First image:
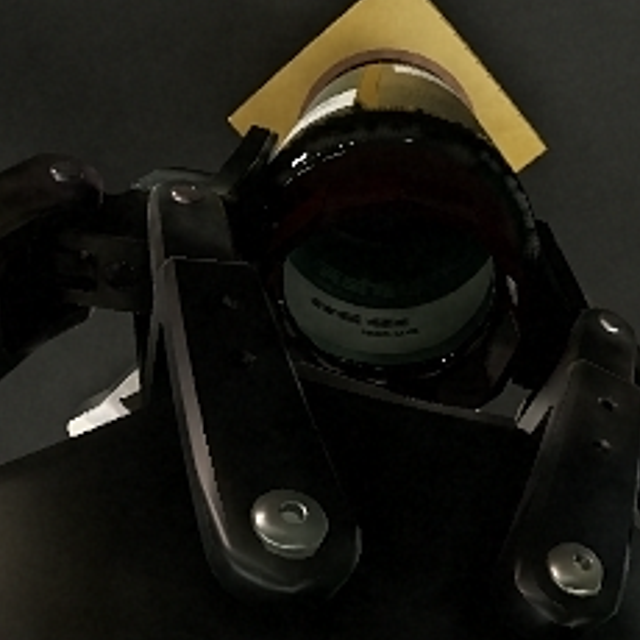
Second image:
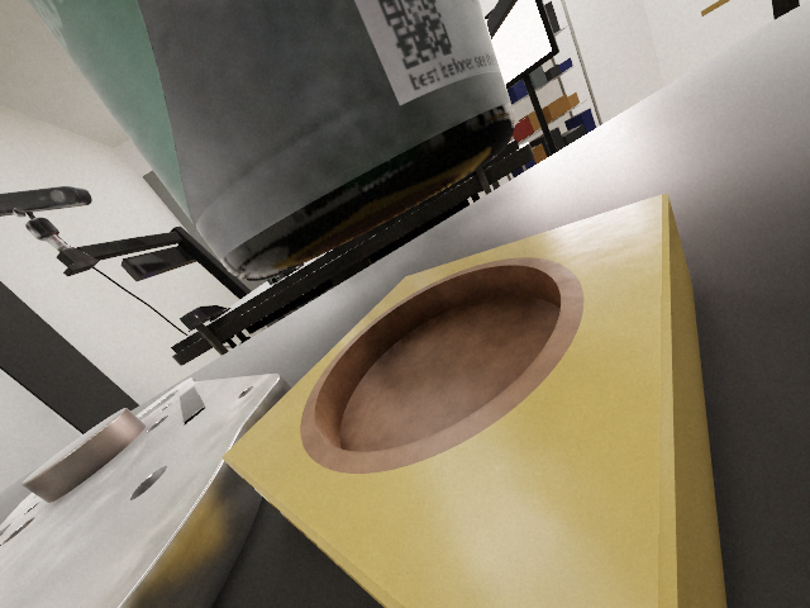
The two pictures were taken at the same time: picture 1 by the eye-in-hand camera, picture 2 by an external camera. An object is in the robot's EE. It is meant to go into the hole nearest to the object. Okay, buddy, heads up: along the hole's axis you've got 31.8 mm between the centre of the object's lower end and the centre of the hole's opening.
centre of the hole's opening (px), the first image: (387, 139)
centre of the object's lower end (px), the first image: (388, 151)
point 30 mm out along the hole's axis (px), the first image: (384, 165)
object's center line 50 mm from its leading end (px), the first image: (388, 201)
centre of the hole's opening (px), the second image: (423, 336)
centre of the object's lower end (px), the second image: (377, 215)
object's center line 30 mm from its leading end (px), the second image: (302, 69)
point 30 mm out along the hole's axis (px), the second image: (360, 235)
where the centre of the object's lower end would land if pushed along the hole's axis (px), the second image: (443, 326)
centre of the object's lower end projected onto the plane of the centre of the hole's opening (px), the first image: (390, 126)

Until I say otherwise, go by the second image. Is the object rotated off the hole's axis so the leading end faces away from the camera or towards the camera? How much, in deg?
away, 1.6 deg

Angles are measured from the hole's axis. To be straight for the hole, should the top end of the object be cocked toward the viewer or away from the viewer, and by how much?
Away from the viewer, 1.6°

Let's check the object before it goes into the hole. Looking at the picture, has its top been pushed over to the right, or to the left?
Right

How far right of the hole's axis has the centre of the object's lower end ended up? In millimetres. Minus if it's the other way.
5.8

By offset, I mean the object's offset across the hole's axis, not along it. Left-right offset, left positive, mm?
-5.8 mm
